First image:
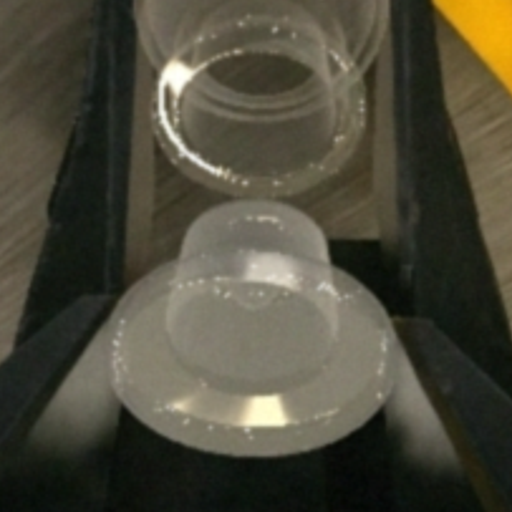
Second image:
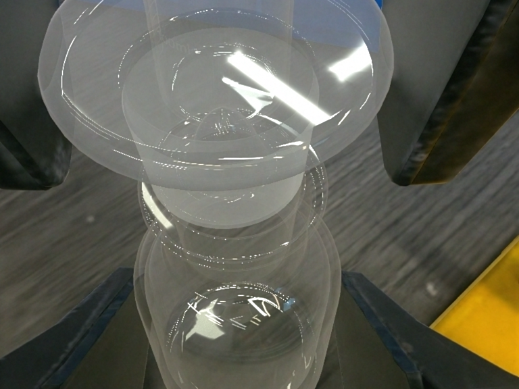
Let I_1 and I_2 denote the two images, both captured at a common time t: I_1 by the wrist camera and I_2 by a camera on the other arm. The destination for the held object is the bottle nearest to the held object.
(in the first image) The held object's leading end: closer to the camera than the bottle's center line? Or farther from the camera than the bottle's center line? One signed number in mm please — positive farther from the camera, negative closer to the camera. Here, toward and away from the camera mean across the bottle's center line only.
11.3

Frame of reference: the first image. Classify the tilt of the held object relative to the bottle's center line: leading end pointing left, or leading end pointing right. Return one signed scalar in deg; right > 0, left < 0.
1

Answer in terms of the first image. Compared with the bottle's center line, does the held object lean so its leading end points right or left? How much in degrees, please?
1° right
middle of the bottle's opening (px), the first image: (258, 119)
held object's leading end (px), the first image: (255, 253)
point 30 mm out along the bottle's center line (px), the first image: (255, 256)
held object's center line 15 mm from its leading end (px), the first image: (251, 329)
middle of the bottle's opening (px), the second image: (232, 178)
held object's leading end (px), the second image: (226, 164)
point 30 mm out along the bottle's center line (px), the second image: (225, 39)
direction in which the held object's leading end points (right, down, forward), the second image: [0.01, 0.60, 0.80]
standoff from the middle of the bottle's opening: 17.7 mm
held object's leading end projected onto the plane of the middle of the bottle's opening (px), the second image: (231, 233)
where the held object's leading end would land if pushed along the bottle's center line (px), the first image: (256, 176)
